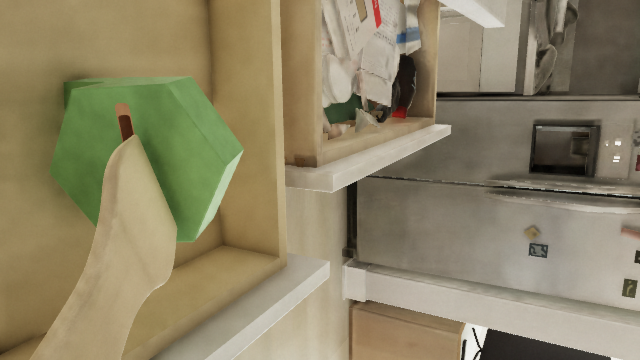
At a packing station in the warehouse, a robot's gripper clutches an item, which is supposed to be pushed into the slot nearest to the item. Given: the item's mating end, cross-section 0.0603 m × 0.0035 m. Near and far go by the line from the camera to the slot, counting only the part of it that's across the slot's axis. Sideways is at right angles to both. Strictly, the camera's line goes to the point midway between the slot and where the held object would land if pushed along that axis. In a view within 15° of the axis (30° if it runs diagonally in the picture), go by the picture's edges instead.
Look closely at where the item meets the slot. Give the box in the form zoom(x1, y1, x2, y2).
zoom(0, 0, 360, 360)
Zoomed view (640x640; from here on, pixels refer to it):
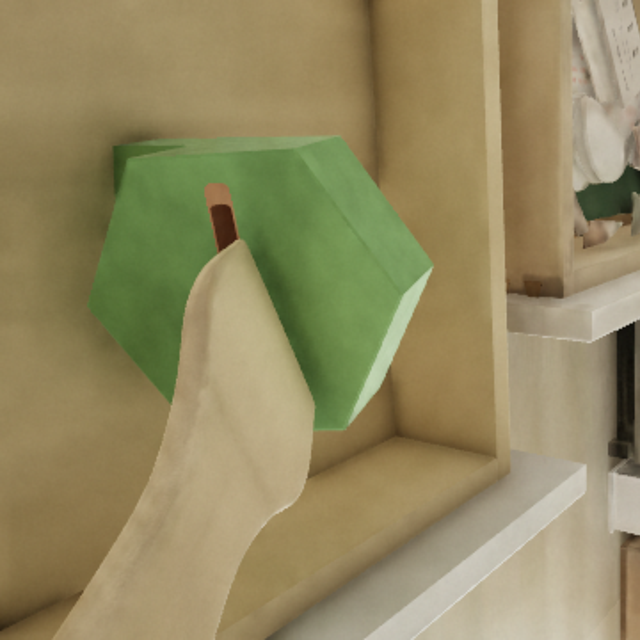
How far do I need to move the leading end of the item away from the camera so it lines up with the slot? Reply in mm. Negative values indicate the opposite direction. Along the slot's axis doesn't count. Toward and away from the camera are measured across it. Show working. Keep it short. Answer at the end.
Leading end at (277, 324), slot at (240, 301)
Gap along the axis ≈ 4.4 mm
Pushed straight in, it lands at (283, 320)
Its miss has a component of 22.8 px toward the camera
Scale that way ≈ 2.7 px/mm
Offset = 22.8 / 2.7 = 8.4 mm
Answer: 8.4
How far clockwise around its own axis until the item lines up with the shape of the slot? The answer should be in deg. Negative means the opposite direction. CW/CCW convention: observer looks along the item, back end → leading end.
12
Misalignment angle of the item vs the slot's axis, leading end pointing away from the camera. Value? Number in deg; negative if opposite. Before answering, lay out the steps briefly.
Leading end at (277, 324)
50 mm back along its center line: (255, 374)
If it were straight, that would be at (191, 387)
The difference has a component of 51.4 px toward the camera
At about 3.28 px/mm, that's 51.4 / 3.28 = 15.7 mm
Its back end leans asin(15.7 / 50) = 18° that way, so its leading end points away from the camera
Answer: 18
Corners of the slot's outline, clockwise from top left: (209, 204), (230, 203), (269, 390), (249, 391)
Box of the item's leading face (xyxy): [238, 243, 314, 400]
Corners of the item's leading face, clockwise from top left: (238, 246), (247, 243), (314, 397), (305, 400)
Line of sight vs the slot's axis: 33°
